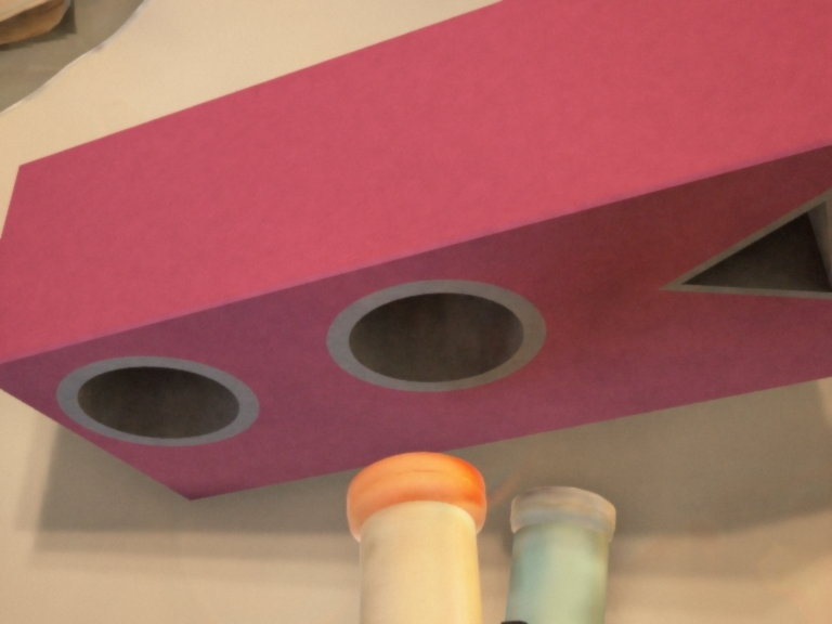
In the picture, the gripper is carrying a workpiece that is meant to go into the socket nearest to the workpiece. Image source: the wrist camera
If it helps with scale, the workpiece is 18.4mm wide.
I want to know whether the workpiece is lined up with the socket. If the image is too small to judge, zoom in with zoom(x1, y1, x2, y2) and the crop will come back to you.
zoom(100, 124, 600, 624)
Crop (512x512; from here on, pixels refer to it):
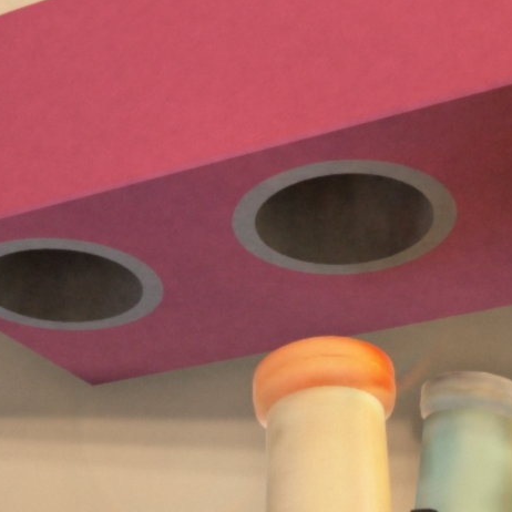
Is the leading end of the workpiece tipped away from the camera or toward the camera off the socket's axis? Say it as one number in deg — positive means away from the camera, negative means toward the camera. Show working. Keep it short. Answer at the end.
Leading end at [323, 371]
10 mm back along its center line: [325, 440]
If it were straight, that would be at [325, 447]
The difference has a component of 5.2 px toward the camera
At about 2.58 px/mm, that's 5.2 / 2.58 = 2.0 mm
Its tail end leans asin(2.0 / 10) = 12° that way, so its leading end points away from the camera
Answer: 12
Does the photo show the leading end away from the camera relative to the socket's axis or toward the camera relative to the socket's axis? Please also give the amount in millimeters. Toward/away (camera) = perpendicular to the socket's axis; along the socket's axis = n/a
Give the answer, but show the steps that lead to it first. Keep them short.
Leading end at [323, 371], socket at [344, 222]
Gap along the axis ≈ 18.8 mm
Pushed straight in, it lands at [319, 245]
Its miss has a component of 22.6 px away from the camera
Scale that way ≈ 3.62 px/mm
Offset = 22.6 / 3.62 = 6.2 mm
Answer: 6.2 mm away
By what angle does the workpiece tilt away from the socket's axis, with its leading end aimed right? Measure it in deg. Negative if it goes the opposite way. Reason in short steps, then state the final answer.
Leading end at [323, 371]
10 mm back along its center line: [325, 440]
If it were straight, that would be at [325, 447]
The difference has a component of 0.7 px right
At about 8.05 px/mm, that's 0.7 / 8.05 = 0.1 mm
Its tail end leans asin(0.1 / 10) = 1° that way, so its leading end points left
Answer: -1
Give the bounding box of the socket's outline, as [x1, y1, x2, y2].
[254, 173, 433, 264]
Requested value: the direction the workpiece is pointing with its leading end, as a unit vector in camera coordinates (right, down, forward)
[-0.03, -0.72, 0.69]
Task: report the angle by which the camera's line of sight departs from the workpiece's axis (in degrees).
56
